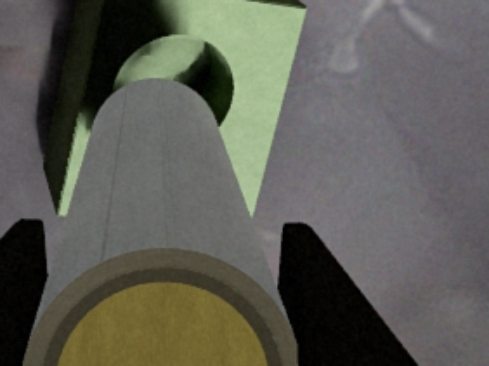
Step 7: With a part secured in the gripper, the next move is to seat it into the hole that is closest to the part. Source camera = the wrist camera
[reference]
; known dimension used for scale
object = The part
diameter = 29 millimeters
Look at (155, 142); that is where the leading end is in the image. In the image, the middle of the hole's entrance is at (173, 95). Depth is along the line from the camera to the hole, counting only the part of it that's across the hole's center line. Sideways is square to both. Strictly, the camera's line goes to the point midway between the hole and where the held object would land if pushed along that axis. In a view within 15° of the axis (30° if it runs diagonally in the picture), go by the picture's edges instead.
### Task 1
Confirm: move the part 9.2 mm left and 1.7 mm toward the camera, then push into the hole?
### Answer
Not yet. That move goes the wrong way. Tilt the part's rear end 5° right and 19° away from the camera, pivoting on its leading end. Move the part 9.2 mm right and 1.7 mm toward the camera. Then guide it straight in.
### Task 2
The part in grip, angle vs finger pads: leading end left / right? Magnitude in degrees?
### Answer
left, 2°
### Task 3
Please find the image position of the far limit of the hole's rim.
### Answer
(201, 142)
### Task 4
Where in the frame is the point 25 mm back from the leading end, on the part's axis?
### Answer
(155, 171)
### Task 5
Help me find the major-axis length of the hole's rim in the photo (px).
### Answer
128 px
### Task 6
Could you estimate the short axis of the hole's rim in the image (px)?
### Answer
112 px
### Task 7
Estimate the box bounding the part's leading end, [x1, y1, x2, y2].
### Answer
[90, 78, 219, 206]
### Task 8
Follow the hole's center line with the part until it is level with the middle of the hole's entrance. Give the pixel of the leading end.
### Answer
(143, 121)
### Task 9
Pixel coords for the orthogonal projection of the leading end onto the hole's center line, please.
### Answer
(186, 114)
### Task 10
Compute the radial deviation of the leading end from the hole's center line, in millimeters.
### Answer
9.4 mm
